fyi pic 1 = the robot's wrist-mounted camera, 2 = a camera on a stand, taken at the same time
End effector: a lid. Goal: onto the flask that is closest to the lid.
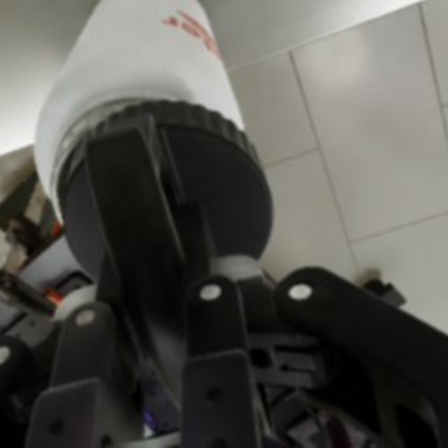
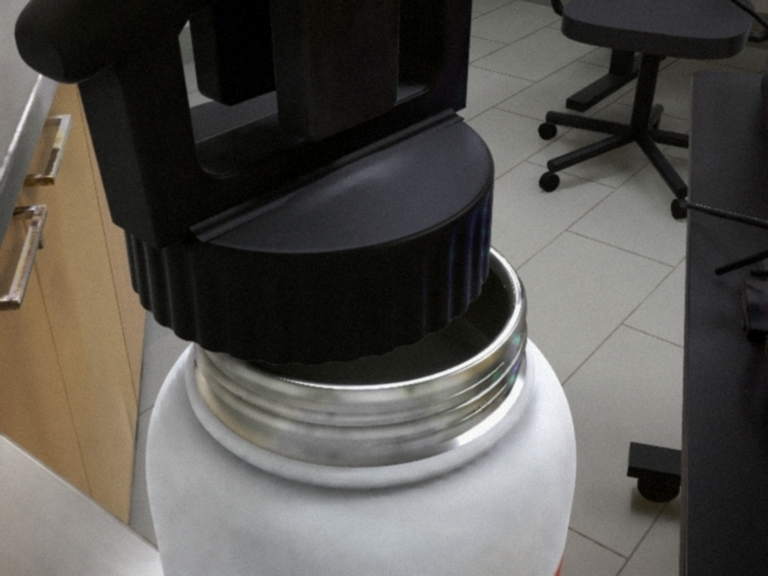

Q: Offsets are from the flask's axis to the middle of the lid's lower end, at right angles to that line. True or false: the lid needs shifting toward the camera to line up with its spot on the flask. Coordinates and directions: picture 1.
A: False
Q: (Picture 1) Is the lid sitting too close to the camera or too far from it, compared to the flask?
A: Too close
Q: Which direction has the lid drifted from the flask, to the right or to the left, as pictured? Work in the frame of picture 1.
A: It has drifted to the right.
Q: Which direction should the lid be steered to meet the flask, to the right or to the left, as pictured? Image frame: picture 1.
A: It should be steered to the left.
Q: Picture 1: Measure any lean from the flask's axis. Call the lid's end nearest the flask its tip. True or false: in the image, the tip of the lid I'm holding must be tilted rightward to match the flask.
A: False
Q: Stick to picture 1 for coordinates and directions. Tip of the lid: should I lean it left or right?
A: Left.
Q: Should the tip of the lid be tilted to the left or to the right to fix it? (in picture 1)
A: The tip should be tilted to the left.
